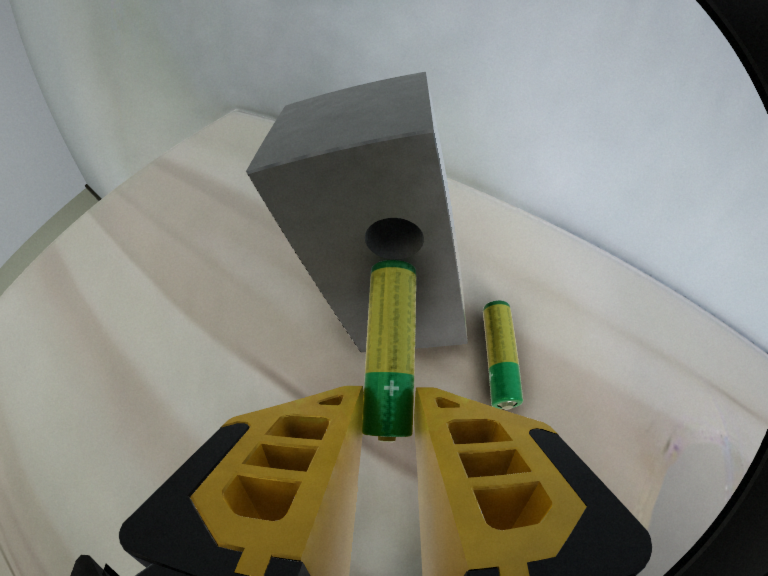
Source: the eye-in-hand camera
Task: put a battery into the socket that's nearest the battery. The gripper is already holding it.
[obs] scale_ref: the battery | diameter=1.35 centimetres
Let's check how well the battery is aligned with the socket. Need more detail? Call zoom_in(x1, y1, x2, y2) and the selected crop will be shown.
zoom_in(240, 150, 560, 470)
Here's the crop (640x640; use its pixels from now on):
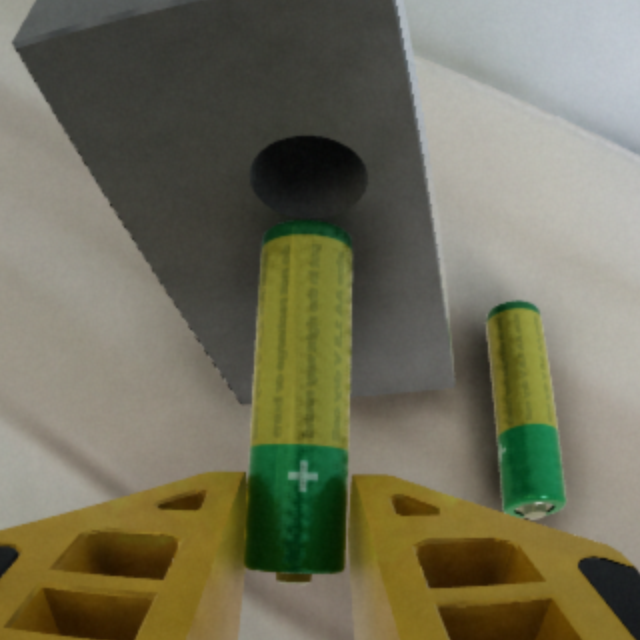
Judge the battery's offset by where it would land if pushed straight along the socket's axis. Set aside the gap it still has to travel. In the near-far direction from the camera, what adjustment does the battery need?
Move it nearer the camera.
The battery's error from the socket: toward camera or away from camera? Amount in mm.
Away from camera, 9.4 mm.
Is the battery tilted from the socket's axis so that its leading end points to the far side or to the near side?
near side
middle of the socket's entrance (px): [308, 179]
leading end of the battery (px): [307, 234]
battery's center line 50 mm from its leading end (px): [293, 579]
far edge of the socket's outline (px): [306, 218]
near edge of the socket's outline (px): [310, 135]
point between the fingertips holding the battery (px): [295, 501]
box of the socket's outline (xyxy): [249, 135, 367, 218]
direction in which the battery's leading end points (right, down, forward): [0.04, -0.93, 0.36]
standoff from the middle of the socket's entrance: 2.3 mm
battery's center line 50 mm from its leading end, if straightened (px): [291, 568]
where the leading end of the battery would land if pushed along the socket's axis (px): [308, 222]
